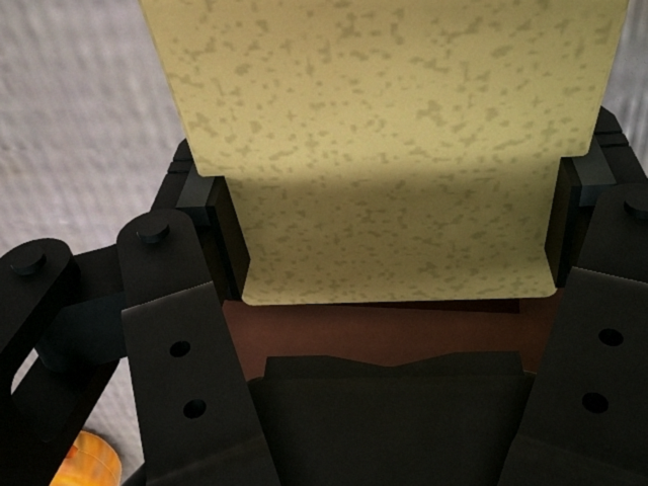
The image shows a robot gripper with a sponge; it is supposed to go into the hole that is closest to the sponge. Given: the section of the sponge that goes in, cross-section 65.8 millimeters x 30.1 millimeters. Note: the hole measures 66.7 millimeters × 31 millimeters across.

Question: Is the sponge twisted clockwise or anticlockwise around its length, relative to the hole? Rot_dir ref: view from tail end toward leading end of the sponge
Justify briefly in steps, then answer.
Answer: Across its leading end, its midline runs from (252, 256) to (542, 245)
Matched to the hole, that would run from (255, 244) to (544, 257)
So it's rolled about 6° anticlockwise
Answer: Anticlockwise
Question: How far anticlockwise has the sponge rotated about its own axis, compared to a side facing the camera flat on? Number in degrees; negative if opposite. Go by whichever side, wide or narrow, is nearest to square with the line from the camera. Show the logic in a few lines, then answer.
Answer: Across its leading end, its midline runs from (252, 256) to (542, 245)
Square to the camera, that would run from (252, 260) to (541, 241)
So it's rolled about 2° clockwise
Answer: -2
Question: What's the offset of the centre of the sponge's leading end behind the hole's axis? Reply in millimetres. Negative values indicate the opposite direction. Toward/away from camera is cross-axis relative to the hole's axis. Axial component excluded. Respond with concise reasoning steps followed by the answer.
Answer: Leading end at (393, 250), hole at (376, 259)
Gap along the axis ≈ 4.8 mm
Pushed straight in, it lands at (394, 266)
Its miss has a component of 9.0 px toward the viewer
Scale that way ≈ 2.89 px/mm
Offset = 9.0 / 2.89 = 3.1 mm
Answer: -3.1
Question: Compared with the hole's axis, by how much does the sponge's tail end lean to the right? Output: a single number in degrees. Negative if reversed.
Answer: 0
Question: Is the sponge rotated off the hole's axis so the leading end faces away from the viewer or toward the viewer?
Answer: Away
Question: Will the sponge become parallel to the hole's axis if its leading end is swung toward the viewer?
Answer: Yes
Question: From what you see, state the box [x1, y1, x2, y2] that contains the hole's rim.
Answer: [222, 216, 529, 314]
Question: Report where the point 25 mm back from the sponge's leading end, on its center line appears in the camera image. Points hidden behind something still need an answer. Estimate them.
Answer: (387, 166)
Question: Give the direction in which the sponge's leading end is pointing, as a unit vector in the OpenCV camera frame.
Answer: [0.12, 0.67, 0.73]
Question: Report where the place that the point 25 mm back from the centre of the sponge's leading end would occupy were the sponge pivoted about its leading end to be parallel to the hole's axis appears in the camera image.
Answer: (386, 157)
